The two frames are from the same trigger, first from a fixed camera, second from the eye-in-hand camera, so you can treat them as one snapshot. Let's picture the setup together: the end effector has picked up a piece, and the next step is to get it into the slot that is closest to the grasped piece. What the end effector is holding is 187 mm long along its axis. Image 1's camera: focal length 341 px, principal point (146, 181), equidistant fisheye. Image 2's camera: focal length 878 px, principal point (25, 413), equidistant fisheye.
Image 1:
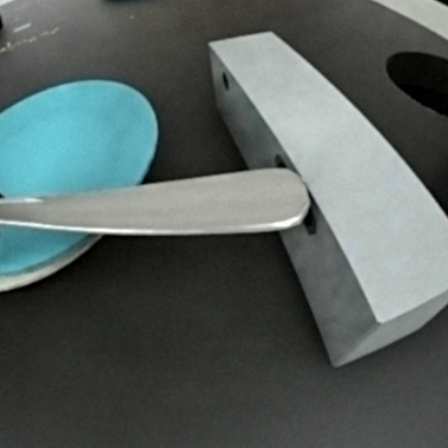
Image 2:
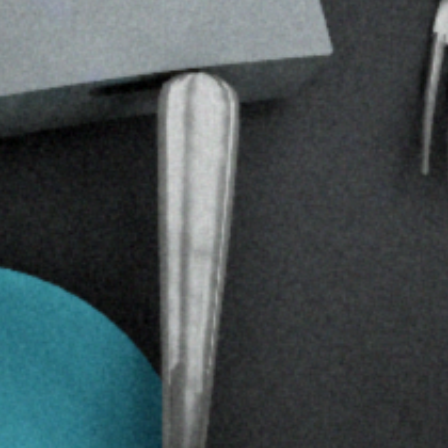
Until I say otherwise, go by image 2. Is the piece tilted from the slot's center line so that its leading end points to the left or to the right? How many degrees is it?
Right, 13 deg
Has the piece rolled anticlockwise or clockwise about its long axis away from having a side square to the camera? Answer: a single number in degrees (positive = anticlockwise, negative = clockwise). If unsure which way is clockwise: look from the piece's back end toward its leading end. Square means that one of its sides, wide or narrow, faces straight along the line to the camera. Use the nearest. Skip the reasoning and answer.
-11
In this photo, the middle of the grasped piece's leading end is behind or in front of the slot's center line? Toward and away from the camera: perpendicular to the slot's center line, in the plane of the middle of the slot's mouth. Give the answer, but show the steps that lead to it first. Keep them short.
Image 2: leading end at (200, 73), slot at (148, 84)
Image 1: leading end at (306, 193), slot at (294, 192)
Let g be the gap along the axis, d the offset away from image 2's camera, and s the offset to the right in image 2
s ≈ 10.5 mm
In image 2 it looks -0.3 mm out along the axis: 0.96 g + 0.29 d - 0.01 s = -0.3
In image 1 it looks 0.8 mm across the axis (down is positive): 0.78 d + 0.63 s = 0.8
Solving: g = 2.0 mm, d = -7.5 mm
Answer: In front
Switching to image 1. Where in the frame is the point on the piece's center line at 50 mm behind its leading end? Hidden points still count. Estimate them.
(74, 215)
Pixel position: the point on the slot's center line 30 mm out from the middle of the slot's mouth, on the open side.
(171, 224)
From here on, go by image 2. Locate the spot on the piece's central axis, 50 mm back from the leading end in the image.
(189, 332)
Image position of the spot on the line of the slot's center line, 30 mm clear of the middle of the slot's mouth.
(177, 228)
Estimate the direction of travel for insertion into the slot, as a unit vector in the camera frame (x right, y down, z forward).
[-0.18, -0.98, -0.05]
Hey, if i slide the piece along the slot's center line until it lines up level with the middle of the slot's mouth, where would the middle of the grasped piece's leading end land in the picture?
(197, 63)
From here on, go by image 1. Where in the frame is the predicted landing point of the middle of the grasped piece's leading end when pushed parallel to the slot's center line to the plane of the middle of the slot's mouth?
(315, 190)
